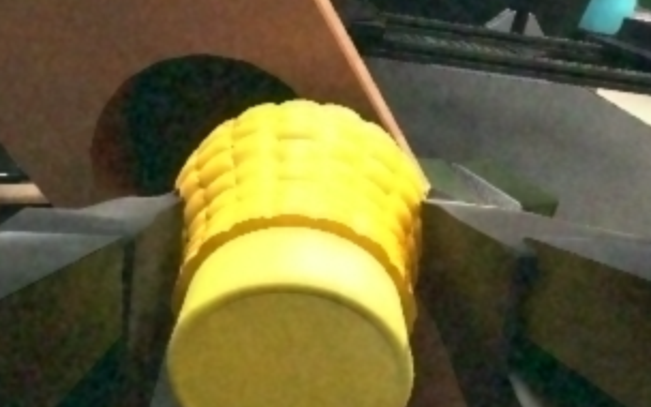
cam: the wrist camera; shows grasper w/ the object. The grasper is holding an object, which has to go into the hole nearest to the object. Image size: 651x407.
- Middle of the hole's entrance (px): (209, 172)
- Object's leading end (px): (299, 207)
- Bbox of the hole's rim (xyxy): [92, 54, 328, 272]
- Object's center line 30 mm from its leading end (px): (291, 338)
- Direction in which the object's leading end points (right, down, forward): [0.06, -0.40, 0.91]
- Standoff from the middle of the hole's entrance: 5.2 mm
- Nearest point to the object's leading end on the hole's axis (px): (204, 186)
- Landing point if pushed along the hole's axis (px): (299, 192)

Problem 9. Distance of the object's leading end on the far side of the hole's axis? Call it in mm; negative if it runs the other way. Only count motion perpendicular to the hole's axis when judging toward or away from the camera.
0.5

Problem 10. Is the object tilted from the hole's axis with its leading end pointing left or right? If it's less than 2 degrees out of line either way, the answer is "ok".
ok

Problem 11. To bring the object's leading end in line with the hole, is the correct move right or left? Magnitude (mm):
Left, 16.0 mm

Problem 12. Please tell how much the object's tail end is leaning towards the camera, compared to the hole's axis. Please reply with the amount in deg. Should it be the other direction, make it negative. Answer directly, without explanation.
-1
